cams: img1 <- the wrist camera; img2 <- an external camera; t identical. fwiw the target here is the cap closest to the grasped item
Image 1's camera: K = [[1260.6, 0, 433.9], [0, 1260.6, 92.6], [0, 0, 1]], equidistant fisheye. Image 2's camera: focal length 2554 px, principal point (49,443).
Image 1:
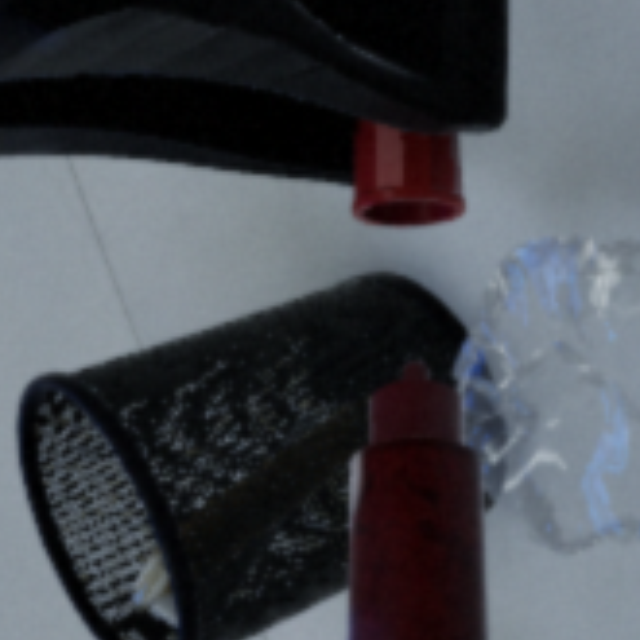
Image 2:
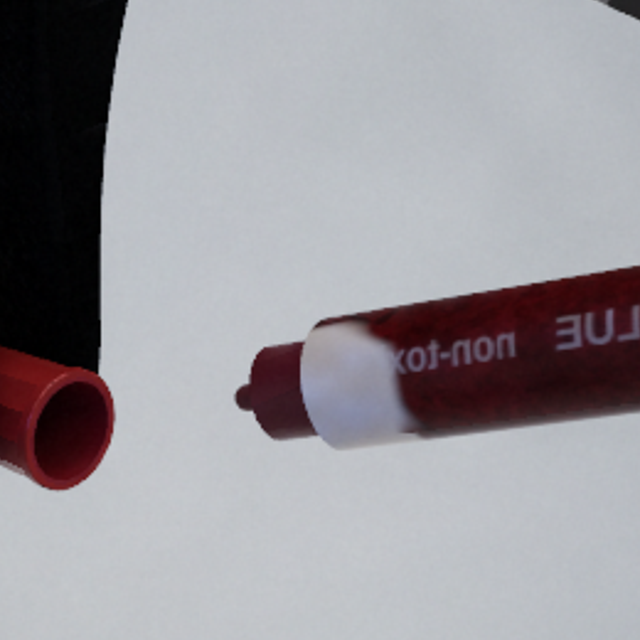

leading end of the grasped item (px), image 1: (416,362)
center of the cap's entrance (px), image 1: (408,213)
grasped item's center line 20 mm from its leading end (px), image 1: (417,521)
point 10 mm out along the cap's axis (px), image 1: (411,290)
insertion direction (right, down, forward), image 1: [-0.04, -0.94, 0.35]
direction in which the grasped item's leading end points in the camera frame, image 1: [-0.01, -0.74, 0.68]
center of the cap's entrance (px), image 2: (71,431)
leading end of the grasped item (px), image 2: (236,399)
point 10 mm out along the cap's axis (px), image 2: (132,454)
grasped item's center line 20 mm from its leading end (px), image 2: (391,376)
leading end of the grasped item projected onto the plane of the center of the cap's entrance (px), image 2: (107,355)
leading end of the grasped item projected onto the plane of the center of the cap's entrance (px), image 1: (410,192)
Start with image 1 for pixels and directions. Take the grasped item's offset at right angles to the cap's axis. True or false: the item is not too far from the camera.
True
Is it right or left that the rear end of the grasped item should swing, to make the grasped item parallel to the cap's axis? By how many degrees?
1° right
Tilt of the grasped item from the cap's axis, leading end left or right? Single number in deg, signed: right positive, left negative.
1
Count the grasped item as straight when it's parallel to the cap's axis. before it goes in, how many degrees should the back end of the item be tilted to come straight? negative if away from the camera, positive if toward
-22°
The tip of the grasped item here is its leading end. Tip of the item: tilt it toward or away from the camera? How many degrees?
Toward, 22°
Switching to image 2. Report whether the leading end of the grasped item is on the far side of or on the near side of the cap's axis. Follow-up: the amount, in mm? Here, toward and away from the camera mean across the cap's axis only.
1.4 mm to the far side
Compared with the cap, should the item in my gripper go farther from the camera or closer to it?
It should go closer to the camera.
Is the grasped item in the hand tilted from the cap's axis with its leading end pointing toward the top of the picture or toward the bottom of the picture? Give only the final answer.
down
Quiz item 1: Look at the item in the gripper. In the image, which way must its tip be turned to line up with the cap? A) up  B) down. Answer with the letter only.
A
